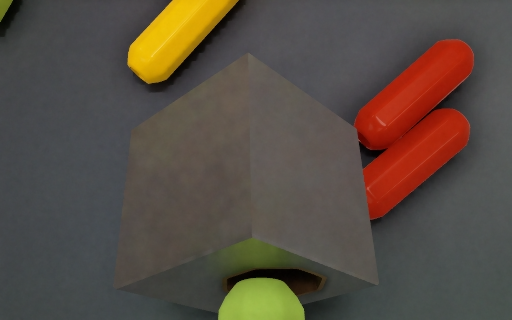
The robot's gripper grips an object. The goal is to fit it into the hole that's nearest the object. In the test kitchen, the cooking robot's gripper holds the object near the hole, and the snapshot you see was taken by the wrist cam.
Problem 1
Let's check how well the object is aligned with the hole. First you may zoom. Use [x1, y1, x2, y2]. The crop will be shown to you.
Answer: [120, 60, 380, 320]
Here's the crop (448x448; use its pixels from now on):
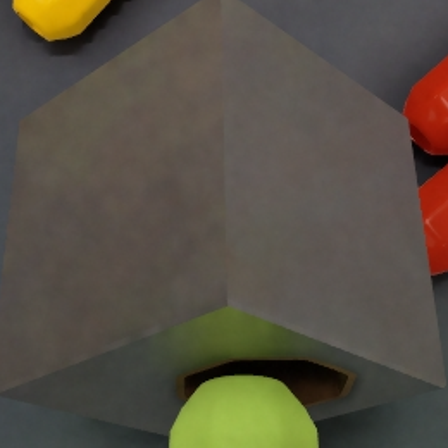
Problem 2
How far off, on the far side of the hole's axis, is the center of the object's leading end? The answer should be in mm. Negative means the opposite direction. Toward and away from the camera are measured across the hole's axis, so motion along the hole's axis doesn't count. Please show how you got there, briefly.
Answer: Leading end at x=242, y=387, hole at x=264, y=386
Gap along the axis ≈ 1.3 mm
Pushed straight in, it lands at x=242, y=376
Its miss has a component of 10.4 px nearer to the camera
Scale that way ≈ 2.38 px/mm
Offset = 10.4 / 2.38 = 4.4 mm
Answer: -4.4
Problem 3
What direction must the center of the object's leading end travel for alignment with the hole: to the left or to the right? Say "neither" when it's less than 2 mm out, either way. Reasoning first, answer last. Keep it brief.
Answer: Leading end at x=242, y=387, hole at x=264, y=386
Gap along the axis ≈ 1.3 mm
Pushed straight in, it lands at x=242, y=376
Its miss has a component of 22.2 px to the left
Scale that way ≈ 7.74 px/mm
Offset = 22.2 / 7.74 = 2.9 mm
Answer: Right
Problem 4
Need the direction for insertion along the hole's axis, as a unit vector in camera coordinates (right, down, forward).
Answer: [-0.02, -0.86, 0.51]
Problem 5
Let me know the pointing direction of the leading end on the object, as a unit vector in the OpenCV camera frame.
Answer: [-0.01, -0.86, 0.51]
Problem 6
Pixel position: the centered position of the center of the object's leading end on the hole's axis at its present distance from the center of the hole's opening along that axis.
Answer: x=265, y=396
